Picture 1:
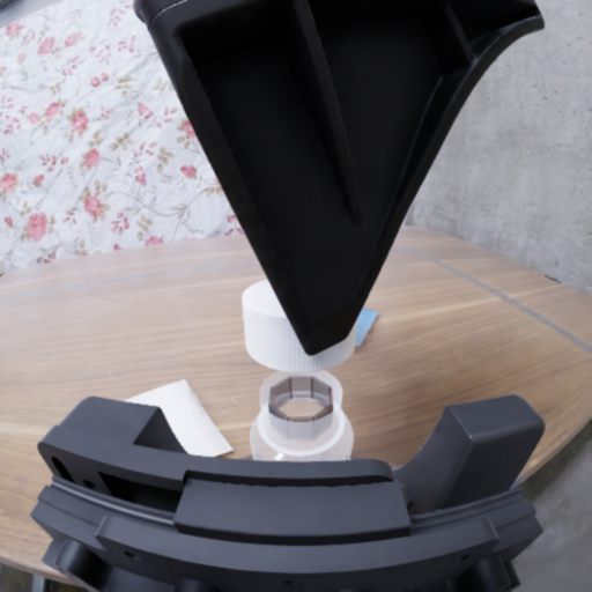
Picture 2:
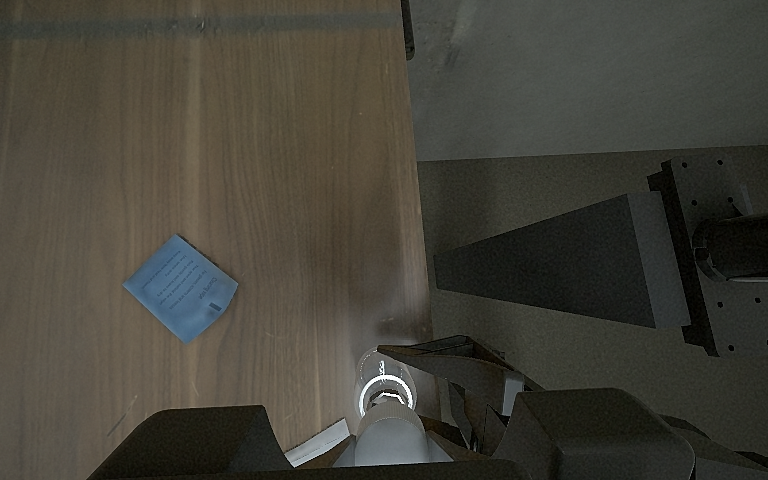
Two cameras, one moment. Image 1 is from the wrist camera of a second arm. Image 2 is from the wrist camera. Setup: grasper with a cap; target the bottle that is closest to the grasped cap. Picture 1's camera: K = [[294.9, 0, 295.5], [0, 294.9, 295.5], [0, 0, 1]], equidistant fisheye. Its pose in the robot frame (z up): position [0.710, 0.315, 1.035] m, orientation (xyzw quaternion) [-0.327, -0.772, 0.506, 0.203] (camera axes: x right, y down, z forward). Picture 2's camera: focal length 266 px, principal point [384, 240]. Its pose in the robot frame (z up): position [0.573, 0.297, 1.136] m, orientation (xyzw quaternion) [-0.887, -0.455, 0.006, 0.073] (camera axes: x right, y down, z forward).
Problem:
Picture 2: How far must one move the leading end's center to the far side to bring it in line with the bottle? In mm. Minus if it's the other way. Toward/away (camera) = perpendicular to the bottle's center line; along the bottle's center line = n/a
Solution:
0.1
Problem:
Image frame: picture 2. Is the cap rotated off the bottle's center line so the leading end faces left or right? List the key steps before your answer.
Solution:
Leading end at [390, 438]
10 mm back along its center line: [391, 450]
If it were straight, that would be at [392, 450]
The difference has a component of 1.0 px left
At about 2.02 px/mm, that's 1.0 / 2.02 = 0.5 mm
Its tail end leans asin(0.5 / 10) = 3° that way, so its leading end points right
Final answer: right
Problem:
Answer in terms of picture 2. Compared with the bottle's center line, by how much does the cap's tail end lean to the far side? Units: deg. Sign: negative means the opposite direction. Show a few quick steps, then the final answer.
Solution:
If it were straight, the cap would be seen about 29° from end-on
It's seen about 28° from end-on
Its tail end leans 29 - 28 = 1° to the near side, so its leading end points to the far side
Final answer: -1
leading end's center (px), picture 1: [300, 341]
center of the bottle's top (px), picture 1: [300, 395]
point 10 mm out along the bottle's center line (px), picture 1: [300, 376]
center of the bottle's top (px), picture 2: [387, 414]
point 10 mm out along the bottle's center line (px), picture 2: [388, 422]
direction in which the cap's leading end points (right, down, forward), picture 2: [0.00, 0.15, 0.99]
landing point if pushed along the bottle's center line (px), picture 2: [387, 414]
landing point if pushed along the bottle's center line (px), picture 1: [301, 395]
